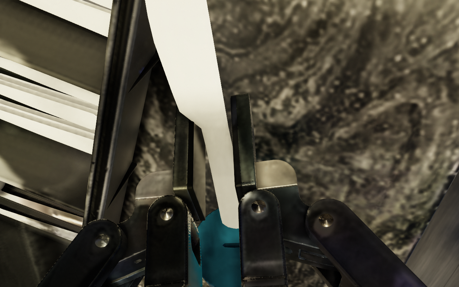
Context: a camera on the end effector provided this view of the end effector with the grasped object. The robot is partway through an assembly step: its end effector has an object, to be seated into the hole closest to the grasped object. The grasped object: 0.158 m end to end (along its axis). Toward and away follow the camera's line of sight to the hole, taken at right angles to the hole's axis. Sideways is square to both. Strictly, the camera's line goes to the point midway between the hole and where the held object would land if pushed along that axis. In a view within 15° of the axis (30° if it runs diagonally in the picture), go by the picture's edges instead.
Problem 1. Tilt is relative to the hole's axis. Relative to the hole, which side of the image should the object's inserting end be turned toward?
Right

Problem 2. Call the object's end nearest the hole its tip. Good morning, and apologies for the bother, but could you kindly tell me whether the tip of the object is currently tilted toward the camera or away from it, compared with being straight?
Toward

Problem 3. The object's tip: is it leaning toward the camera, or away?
toward

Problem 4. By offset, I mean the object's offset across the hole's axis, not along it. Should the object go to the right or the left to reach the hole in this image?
The left

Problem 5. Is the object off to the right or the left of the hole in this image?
The right

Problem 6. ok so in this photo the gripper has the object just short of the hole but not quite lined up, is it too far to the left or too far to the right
too far to the right
